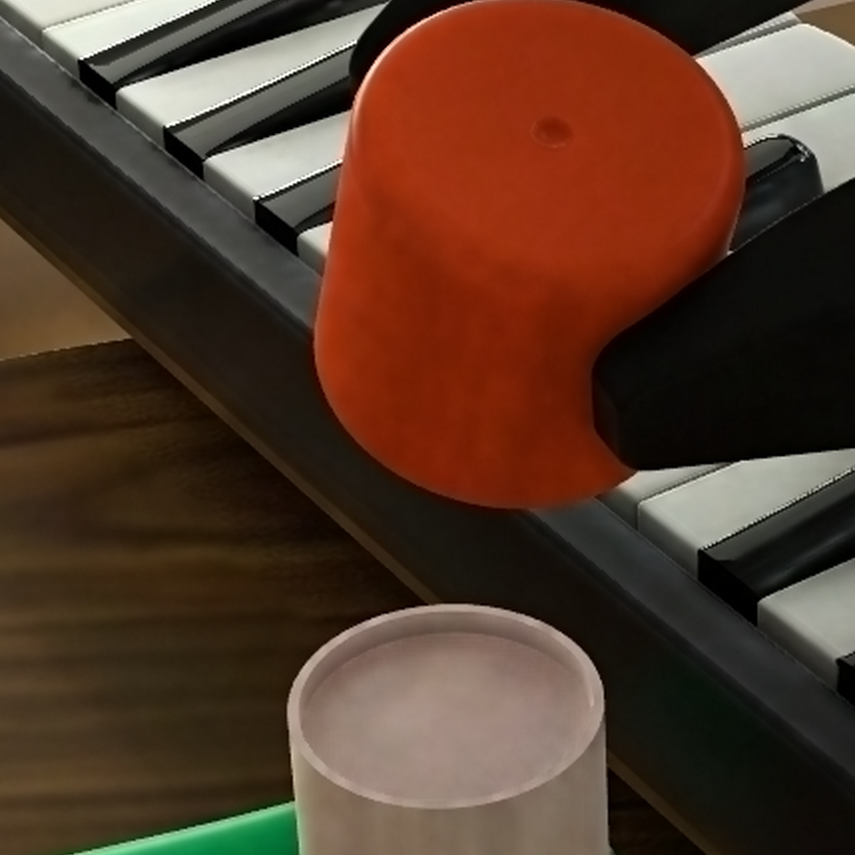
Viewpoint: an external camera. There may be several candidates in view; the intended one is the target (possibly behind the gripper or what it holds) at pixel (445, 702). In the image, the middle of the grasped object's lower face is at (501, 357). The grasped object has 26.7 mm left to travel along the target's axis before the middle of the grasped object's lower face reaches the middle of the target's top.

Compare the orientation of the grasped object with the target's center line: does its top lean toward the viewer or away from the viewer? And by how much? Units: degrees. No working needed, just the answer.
18° toward
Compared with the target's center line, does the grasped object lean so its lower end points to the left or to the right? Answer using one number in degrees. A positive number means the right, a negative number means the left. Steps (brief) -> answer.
Lower end at (501, 357)
20 mm back along its center line: (544, 165)
If it were straight, that would be at (490, 102)
The difference has a component of 49.7 px to the right
At about 15.54 px/mm, that's 49.7 / 15.54 = 3.2 mm
Its top leans asin(3.2 / 20) = 9° that way, so its lower end points to the left
=> -9
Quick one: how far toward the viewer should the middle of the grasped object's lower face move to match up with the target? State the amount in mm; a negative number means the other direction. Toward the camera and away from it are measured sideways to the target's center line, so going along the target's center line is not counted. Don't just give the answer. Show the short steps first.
Lower end at (501, 357), target at (445, 702)
Gap along the axis ≈ 26.7 mm
Pushed straight on, it lands at (514, 659)
Its miss has a component of 39.5 px away from the viewer
Scale that way ≈ 8.78 px/mm
Offset = 39.5 / 8.78 = 4.5 mm
=> 4.5
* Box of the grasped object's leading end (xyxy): [315, 213, 687, 511]
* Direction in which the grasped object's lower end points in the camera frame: [-0.11, 0.59, 0.80]
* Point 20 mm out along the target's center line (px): (432, 478)
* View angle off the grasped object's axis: 39°
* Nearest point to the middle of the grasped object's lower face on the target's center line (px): (427, 398)
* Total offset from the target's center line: 6.9 mm
